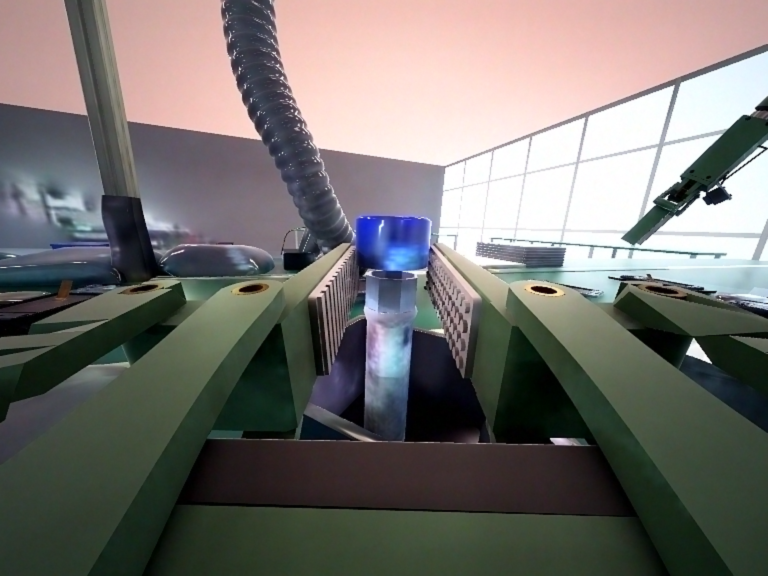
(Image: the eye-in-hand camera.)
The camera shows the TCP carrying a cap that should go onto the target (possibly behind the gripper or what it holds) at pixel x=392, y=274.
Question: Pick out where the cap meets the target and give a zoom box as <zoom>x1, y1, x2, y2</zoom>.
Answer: <zoom>320, 210, 440, 330</zoom>
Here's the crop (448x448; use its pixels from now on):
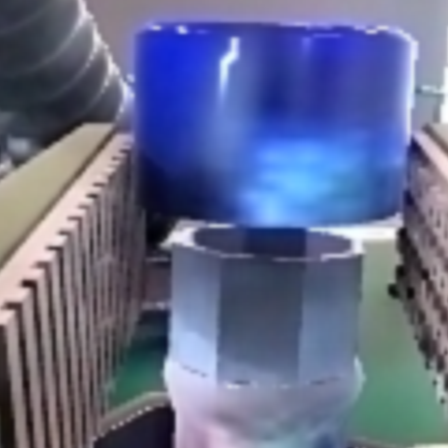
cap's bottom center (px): [268, 201]
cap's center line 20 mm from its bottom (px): [273, 39]
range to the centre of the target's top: 13.6 cm
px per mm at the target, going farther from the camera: 1.3
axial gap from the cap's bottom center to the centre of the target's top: 8 mm
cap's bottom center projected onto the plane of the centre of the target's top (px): [265, 261]

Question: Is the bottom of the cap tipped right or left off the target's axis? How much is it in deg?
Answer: right, 1°

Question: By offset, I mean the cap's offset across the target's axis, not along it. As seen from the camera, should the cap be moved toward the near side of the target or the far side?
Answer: far

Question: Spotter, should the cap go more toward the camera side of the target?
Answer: No
